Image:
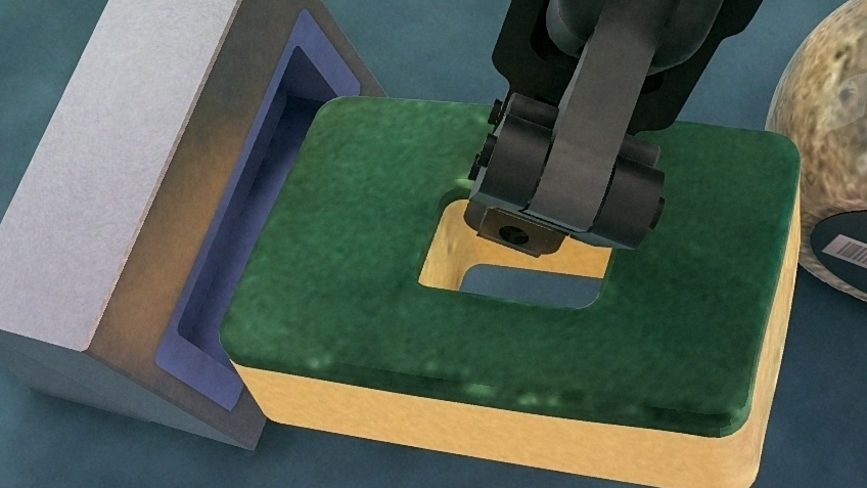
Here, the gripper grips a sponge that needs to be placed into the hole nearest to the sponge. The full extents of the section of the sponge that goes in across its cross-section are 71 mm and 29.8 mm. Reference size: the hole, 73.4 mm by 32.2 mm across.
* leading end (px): (288, 249)
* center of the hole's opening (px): (267, 210)
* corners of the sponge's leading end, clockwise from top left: (319, 98), (353, 178), (255, 407), (208, 336)
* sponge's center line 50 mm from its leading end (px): (498, 276)
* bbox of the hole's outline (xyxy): [174, 42, 346, 376]
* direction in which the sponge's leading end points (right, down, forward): [-0.95, -0.11, 0.29]
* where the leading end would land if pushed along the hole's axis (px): (238, 237)
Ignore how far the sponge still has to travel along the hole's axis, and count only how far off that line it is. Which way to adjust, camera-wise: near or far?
Far.
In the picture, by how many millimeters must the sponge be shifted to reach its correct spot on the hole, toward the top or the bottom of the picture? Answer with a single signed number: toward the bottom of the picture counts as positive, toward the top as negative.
-7.7 mm
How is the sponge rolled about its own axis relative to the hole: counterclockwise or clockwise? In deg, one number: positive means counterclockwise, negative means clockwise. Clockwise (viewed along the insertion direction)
-14
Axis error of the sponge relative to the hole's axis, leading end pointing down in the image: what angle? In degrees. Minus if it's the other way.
5
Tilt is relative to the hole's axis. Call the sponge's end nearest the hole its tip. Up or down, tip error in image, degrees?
Down 5°
